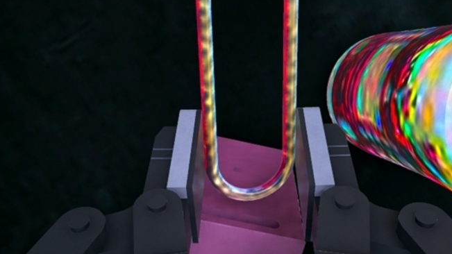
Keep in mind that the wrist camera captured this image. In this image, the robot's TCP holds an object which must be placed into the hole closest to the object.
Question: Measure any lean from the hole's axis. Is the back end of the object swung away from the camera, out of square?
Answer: No
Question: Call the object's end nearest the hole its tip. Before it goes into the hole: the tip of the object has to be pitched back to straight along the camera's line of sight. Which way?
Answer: Toward the lens
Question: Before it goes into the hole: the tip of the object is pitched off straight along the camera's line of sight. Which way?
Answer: Away from the lens
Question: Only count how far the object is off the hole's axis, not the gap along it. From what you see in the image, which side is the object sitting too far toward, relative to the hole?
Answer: The right
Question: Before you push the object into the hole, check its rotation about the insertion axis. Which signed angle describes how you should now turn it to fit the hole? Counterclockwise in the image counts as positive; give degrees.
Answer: -13°
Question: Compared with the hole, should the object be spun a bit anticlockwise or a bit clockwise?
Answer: clockwise
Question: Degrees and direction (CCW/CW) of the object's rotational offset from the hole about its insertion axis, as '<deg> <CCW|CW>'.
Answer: 13 CCW
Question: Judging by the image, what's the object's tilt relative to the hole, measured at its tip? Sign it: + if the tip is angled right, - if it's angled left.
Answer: 16°
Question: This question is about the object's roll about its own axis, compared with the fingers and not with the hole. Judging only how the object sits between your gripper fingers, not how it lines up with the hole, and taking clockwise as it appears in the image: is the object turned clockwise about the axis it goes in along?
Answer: No
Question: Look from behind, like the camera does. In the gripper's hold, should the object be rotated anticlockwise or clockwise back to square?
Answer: It should be rotated clockwise by 13 degrees.
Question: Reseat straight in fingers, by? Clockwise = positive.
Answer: +13°
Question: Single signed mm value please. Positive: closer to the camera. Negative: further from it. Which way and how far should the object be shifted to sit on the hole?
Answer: -2.8
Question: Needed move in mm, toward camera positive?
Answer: -2.8 mm
